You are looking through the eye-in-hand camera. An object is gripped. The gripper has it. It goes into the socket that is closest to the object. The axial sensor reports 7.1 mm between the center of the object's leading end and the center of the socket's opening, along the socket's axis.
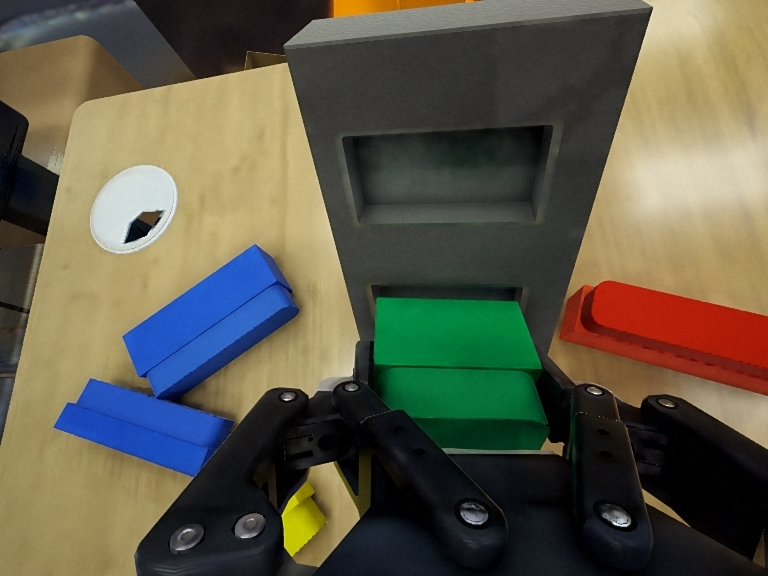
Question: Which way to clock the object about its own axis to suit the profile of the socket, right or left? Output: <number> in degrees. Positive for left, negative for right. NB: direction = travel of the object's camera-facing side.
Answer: 7.6
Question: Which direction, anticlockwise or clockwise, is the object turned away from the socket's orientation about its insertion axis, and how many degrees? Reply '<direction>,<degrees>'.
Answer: clockwise,7.6
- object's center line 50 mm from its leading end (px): [457, 419]
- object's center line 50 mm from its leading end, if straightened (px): [438, 426]
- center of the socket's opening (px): [444, 312]
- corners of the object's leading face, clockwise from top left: [376, 296], [518, 301], [502, 348], [375, 344]
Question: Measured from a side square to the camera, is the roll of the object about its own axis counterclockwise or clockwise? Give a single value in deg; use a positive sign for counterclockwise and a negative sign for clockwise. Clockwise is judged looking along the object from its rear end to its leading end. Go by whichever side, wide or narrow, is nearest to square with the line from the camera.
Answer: -12.6
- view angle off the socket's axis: 48.6°
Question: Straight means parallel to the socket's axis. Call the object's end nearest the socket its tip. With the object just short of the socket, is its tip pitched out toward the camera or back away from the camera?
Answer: Back away from the camera
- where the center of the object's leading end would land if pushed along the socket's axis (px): [443, 312]
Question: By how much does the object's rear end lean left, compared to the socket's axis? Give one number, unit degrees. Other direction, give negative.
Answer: -7.5
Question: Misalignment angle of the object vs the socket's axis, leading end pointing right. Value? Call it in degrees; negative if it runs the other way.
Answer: -7.5
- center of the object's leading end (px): [443, 324]
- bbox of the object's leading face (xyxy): [375, 296, 518, 348]
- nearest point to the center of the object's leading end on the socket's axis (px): [444, 323]
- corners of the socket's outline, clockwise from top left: [370, 284], [523, 286], [513, 338], [380, 332]
